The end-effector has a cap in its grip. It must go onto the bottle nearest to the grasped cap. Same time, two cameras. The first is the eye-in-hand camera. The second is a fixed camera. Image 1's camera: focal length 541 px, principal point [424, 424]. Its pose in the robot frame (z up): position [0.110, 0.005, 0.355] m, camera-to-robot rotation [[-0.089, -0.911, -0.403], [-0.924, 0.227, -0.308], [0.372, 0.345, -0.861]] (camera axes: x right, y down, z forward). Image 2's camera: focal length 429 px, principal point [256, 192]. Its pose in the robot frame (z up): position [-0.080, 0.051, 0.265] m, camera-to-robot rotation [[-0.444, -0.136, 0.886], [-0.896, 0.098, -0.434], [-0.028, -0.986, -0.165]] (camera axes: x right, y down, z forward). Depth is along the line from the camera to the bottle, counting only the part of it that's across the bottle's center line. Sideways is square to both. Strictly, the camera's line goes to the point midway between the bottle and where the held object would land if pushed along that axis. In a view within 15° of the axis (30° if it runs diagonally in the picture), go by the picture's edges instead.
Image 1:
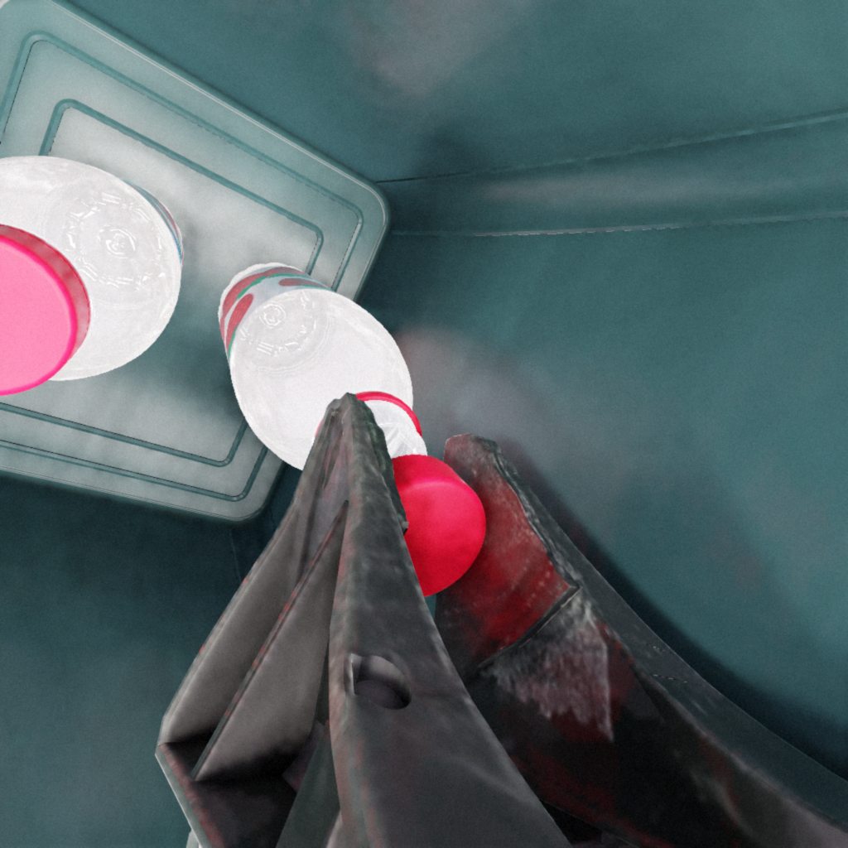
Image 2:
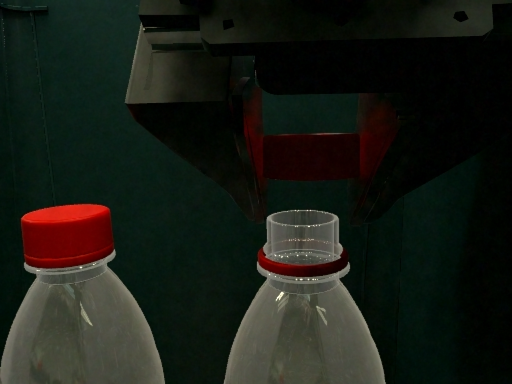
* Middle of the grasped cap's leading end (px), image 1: [405, 514]
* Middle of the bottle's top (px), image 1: [384, 465]
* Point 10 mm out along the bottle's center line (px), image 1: [396, 482]
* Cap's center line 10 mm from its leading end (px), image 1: [420, 534]
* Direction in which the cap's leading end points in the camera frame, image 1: [-0.38, -0.33, 0.86]
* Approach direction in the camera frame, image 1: [-0.37, -0.35, 0.86]
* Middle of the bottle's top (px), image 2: [302, 217]
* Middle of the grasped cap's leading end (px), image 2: [310, 175]
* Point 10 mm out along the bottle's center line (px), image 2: [301, 188]
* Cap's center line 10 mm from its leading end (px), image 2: [310, 144]
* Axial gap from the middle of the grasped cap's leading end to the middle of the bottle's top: 15.3 mm
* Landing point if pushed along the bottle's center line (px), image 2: [311, 220]
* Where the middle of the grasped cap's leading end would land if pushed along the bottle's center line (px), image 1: [385, 486]

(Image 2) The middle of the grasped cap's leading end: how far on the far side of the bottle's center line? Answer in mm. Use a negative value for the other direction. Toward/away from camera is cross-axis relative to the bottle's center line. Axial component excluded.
-5.4

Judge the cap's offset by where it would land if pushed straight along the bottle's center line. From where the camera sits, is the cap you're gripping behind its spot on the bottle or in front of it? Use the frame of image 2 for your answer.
In front

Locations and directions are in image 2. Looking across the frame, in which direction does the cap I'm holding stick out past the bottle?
To the right.

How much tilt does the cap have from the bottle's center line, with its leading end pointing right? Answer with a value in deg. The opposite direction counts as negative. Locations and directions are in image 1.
-1
